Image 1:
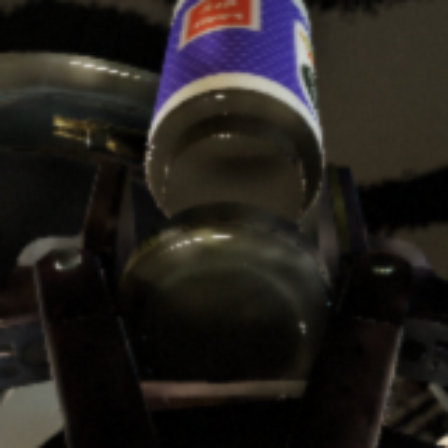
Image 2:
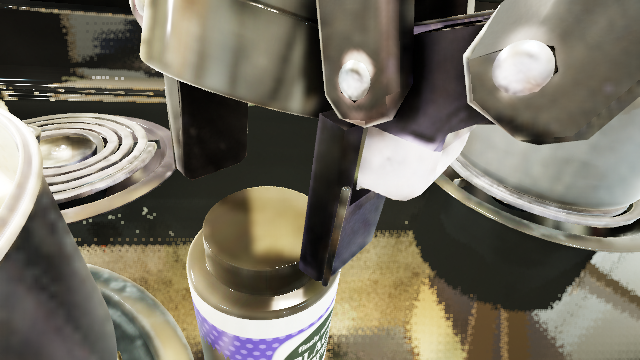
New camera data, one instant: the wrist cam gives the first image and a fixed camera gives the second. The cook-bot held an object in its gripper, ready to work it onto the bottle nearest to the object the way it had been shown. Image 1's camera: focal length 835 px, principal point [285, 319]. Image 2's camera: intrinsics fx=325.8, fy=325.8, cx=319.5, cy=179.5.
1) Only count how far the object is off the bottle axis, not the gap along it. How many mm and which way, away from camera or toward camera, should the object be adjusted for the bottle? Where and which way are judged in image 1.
2.1 mm toward the camera.

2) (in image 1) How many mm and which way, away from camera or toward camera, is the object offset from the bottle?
2.1 mm away from the camera.

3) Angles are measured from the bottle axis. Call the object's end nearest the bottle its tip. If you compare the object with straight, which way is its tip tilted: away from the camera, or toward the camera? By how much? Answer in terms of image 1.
Away from the camera, 17.2 degrees

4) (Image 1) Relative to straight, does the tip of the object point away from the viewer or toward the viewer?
away

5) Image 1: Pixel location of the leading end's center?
[226, 303]

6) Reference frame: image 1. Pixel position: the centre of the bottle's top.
[234, 196]

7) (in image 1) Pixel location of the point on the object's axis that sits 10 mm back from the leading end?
[225, 323]

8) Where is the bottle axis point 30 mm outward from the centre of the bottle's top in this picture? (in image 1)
[231, 273]

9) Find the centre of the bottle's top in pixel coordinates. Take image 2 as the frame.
[267, 220]

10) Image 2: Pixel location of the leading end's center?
[258, 87]

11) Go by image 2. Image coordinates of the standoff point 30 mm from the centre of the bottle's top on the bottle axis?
[267, 120]

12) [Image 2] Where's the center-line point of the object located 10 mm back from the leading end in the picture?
[269, 37]

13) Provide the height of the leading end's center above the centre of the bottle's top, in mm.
37.7

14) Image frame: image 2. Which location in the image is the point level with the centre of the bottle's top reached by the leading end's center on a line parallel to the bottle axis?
[259, 222]

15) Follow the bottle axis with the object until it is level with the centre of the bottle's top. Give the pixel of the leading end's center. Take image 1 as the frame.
[231, 204]

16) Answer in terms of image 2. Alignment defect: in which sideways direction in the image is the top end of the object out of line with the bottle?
Right

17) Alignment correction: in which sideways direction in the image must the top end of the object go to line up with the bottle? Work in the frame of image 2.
Left
